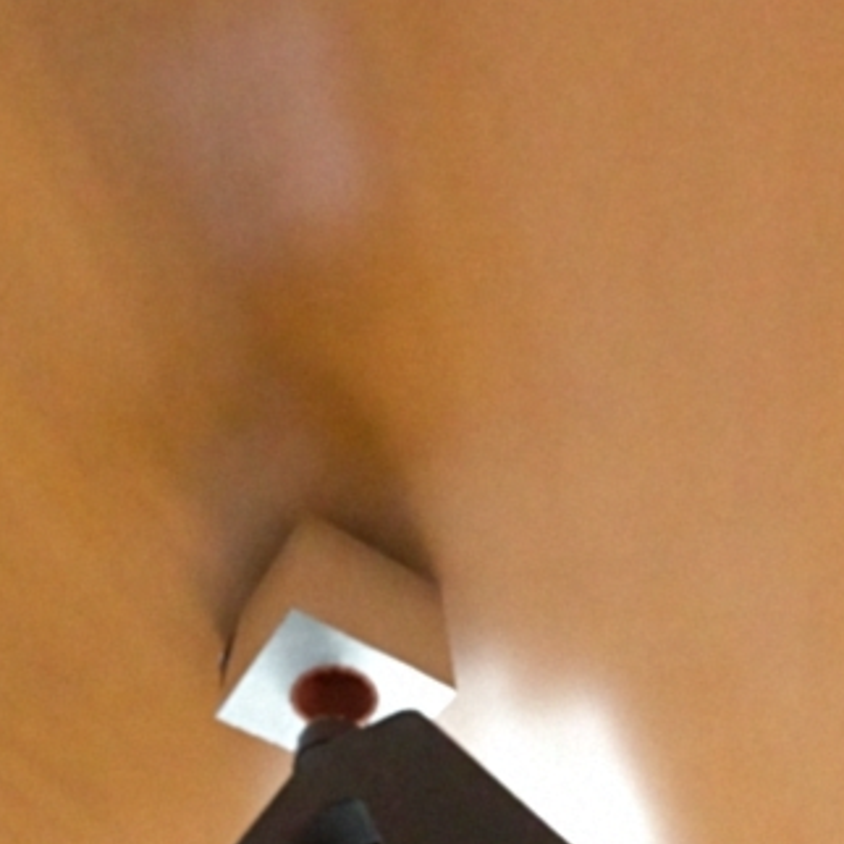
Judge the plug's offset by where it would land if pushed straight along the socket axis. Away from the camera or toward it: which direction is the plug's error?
Away from the camera.
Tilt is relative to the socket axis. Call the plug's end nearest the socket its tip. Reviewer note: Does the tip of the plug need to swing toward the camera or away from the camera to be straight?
The tip needs to swing 10° toward the camera.
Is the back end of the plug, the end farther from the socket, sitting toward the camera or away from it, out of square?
Toward the camera
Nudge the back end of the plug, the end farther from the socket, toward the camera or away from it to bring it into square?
Away from it
